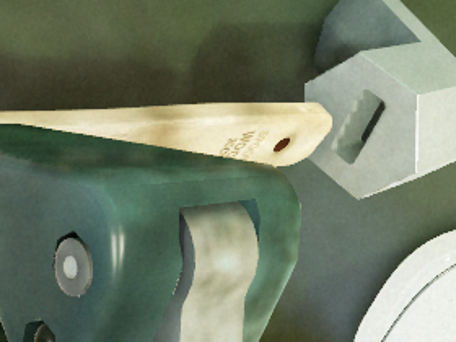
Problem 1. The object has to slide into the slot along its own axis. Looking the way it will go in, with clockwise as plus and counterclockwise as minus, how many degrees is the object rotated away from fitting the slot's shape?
+8.3°
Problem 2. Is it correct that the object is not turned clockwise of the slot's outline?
No
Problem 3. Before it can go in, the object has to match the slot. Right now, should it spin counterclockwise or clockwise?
counterclockwise
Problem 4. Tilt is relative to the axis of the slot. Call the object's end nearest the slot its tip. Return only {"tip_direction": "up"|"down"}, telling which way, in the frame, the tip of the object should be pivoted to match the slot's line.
{"tip_direction": "up"}
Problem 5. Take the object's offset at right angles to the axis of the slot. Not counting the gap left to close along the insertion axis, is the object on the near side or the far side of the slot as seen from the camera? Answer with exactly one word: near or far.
far
